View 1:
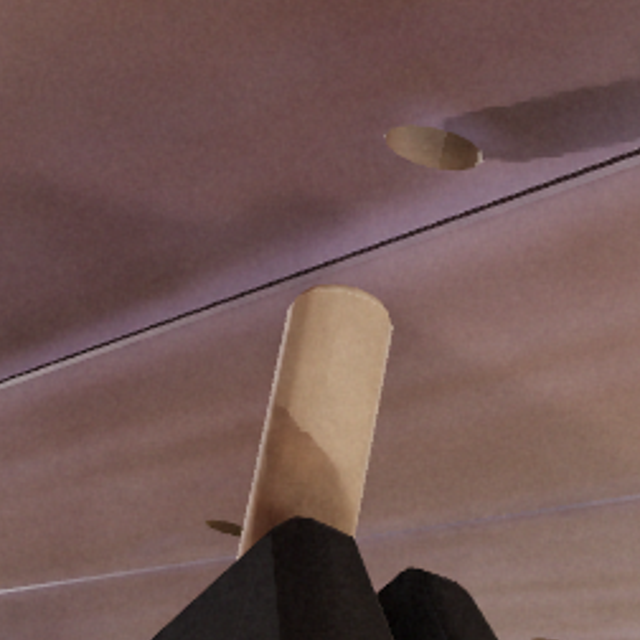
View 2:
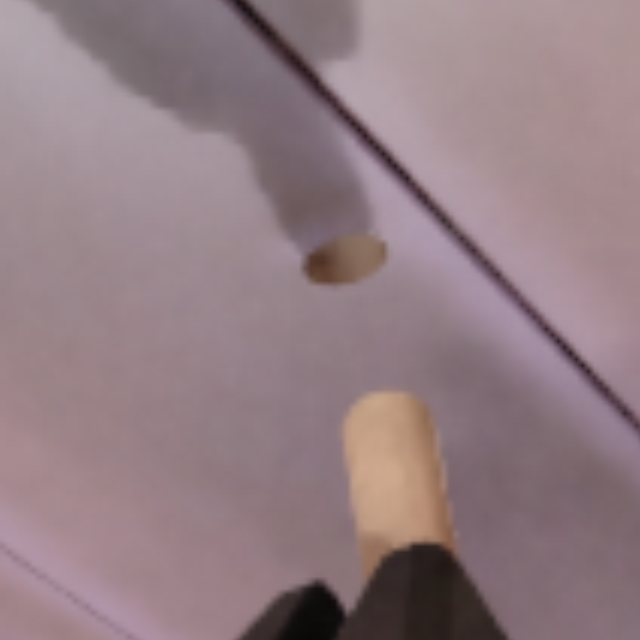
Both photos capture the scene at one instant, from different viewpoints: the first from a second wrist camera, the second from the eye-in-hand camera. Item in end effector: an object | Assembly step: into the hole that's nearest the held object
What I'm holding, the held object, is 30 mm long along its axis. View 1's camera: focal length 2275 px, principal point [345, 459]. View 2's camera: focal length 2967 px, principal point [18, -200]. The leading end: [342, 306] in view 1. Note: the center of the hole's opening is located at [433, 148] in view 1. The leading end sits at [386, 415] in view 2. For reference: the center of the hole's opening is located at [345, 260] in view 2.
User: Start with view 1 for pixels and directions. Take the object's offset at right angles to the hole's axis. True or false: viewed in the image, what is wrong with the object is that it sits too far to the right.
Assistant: False
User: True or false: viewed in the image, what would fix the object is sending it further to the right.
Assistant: True
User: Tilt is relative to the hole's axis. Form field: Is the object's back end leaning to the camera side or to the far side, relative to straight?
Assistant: The back end leans 11° to the camera side.
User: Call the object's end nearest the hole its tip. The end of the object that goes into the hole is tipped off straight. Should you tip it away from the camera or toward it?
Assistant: toward
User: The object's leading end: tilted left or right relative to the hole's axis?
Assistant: left
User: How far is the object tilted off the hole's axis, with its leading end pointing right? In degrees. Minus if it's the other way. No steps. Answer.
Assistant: -3
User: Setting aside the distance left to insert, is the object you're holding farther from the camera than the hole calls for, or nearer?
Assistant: Farther
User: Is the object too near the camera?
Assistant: No
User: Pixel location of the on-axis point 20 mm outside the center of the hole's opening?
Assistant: [348, 498]
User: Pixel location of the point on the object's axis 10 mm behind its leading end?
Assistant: [310, 471]
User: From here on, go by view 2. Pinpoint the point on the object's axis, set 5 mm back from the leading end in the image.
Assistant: [397, 480]
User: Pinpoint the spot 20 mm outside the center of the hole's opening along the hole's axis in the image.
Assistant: [429, 543]
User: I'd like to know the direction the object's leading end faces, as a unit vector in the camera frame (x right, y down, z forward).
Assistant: [-0.03, -0.62, 0.79]
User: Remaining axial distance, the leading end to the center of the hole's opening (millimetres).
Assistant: 9 mm
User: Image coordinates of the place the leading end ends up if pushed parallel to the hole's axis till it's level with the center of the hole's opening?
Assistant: [350, 291]
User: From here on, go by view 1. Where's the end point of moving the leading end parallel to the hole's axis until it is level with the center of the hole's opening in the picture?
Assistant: [381, 152]
